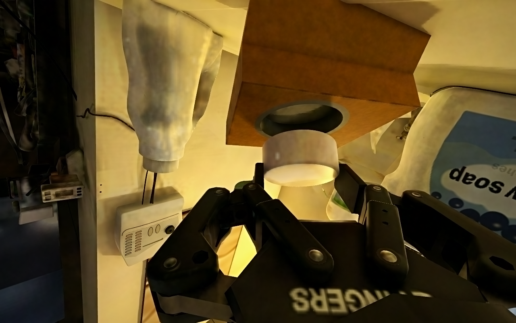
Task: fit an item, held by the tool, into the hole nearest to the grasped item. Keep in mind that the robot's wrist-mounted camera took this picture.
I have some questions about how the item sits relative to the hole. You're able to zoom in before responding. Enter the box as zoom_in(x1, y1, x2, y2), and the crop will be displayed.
zoom_in(240, 70, 380, 210)
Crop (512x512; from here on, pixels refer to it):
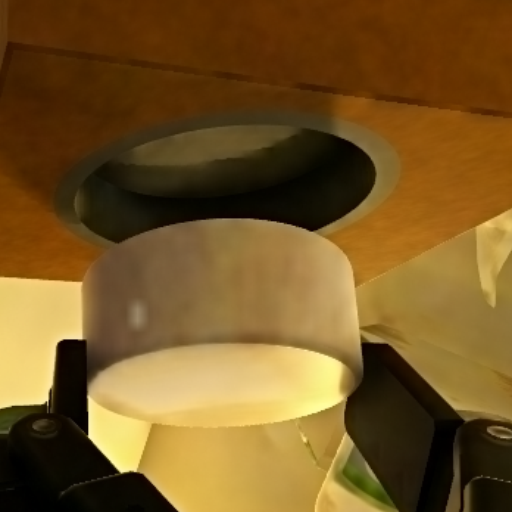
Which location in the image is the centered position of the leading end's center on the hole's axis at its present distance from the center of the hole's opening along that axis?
(224, 266)
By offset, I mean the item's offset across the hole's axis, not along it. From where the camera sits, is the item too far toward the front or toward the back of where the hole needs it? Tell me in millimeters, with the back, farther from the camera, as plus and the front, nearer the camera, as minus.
+12.1 mm
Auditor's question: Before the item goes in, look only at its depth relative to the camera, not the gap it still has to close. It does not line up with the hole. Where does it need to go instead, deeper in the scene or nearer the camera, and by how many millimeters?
Nearer the camera, 12.1 mm
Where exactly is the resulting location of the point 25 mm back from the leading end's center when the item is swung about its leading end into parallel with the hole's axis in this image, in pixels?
(219, 389)
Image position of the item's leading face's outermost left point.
(84, 294)
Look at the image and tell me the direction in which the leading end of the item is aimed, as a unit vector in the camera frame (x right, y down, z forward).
[0.02, -0.92, 0.39]
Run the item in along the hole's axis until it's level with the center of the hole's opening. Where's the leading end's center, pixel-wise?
(208, 223)
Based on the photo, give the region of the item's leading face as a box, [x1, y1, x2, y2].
[82, 214, 350, 335]
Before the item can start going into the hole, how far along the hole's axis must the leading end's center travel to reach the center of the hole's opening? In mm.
15.5 mm
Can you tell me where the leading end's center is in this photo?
(212, 284)
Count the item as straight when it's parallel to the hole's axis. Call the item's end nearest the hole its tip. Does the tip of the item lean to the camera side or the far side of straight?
It leans to the far side, by 8°.
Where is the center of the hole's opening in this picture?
(219, 201)
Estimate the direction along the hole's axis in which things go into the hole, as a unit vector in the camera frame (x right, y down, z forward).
[-0.01, -0.97, 0.25]
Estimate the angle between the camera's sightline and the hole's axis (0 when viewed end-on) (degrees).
66°
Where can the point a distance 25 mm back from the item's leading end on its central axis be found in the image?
(218, 385)
